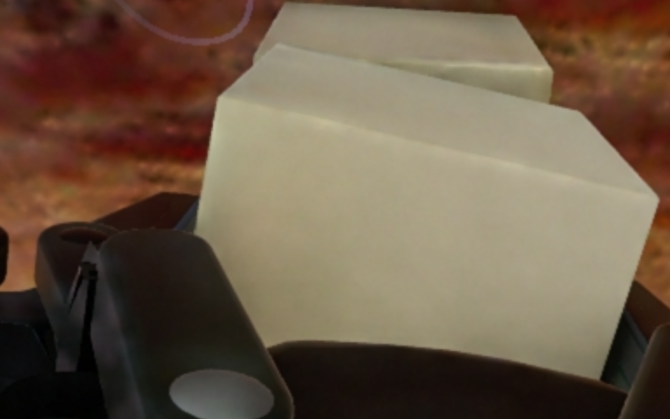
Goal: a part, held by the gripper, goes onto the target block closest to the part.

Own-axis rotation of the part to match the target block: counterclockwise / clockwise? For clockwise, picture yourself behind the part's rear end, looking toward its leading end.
Counterclockwise
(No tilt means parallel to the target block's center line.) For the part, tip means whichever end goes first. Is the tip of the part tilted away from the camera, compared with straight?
Yes
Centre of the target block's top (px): [395, 203]
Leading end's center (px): [396, 219]
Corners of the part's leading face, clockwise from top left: [278, 40], [582, 111], [502, 380], [223, 320]
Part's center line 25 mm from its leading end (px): [395, 263]
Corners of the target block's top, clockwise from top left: [252, 51], [556, 68], [522, 337], [251, 324]
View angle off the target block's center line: 22°
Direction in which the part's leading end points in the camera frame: [0.00, -0.30, 0.96]
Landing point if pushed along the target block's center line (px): [396, 204]
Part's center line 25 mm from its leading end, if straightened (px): [397, 274]
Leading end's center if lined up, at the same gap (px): [395, 218]
